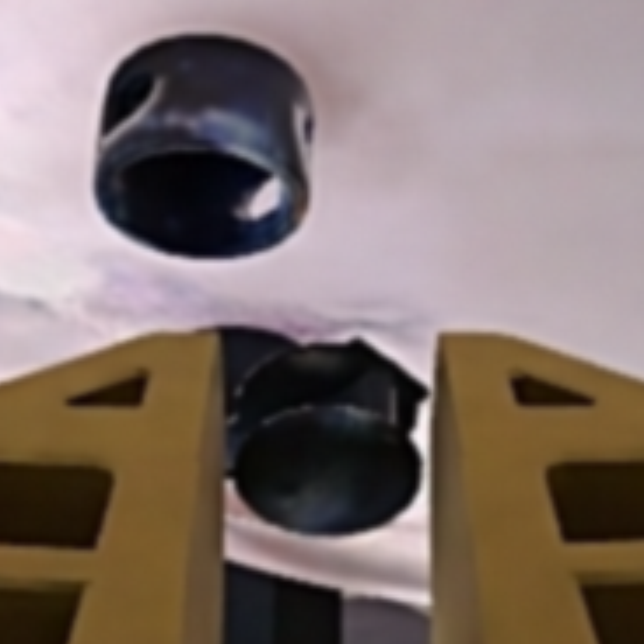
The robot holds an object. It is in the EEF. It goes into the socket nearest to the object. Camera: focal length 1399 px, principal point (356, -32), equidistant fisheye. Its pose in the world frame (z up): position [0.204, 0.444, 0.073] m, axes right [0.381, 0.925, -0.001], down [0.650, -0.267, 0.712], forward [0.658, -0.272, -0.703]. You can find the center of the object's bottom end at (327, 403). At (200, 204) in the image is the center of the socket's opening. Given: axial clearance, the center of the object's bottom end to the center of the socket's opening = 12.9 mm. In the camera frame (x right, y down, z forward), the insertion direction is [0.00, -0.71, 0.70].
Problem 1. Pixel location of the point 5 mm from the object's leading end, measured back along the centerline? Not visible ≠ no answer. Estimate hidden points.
(327, 455)

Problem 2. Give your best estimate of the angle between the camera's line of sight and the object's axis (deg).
47

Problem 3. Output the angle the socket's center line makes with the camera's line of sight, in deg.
55

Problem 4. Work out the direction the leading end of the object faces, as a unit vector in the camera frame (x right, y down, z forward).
[-0.01, -0.49, 0.87]

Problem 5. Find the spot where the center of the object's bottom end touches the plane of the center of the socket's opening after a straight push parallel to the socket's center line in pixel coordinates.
(330, 255)

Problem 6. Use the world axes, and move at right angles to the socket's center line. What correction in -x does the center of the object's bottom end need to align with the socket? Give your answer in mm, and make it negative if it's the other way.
+9.9

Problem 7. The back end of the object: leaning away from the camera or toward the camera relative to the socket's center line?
toward

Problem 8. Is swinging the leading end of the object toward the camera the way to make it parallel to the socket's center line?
yes

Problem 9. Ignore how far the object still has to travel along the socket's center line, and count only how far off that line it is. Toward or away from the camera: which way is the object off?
Away from the camera

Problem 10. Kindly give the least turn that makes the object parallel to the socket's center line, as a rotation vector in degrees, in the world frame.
[7, 14, 0]

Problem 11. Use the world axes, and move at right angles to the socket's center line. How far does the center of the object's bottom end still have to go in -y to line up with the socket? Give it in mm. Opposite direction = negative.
+6.2
